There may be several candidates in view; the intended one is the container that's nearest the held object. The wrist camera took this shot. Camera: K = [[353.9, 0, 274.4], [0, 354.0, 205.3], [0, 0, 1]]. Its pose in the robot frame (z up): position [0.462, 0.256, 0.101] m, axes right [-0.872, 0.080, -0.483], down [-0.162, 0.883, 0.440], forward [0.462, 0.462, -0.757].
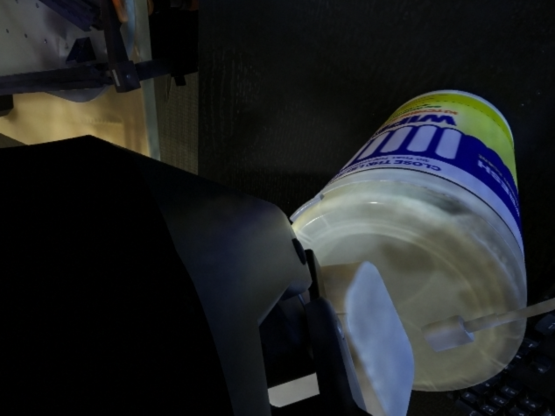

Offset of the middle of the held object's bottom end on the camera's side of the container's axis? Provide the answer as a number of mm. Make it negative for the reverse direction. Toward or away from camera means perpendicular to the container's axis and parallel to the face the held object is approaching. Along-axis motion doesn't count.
23.1

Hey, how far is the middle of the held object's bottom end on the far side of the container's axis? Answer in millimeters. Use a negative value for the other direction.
-23.1

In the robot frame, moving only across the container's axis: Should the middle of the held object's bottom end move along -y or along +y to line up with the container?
+y

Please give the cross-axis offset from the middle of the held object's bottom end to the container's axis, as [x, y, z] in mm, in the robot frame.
[-7.6, 26.1, 0.0]

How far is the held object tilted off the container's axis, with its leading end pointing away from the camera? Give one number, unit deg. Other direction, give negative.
0.7

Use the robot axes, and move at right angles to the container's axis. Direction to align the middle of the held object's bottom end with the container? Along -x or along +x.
-x

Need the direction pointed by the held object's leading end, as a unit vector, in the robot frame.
[0.02, 0.01, -1.00]
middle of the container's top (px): (380,303)
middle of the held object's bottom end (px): (335,308)
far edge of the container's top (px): (348,368)
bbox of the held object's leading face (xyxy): [266, 259, 414, 348]
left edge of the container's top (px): (278,252)
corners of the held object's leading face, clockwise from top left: (266,274), (376,259), (414,348), (304,346)
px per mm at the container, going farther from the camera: 1.7
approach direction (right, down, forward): [0.48, -0.44, 0.76]
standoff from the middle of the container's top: 36.3 mm
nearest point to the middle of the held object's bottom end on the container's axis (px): (355,368)
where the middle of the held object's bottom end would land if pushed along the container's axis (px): (365,251)
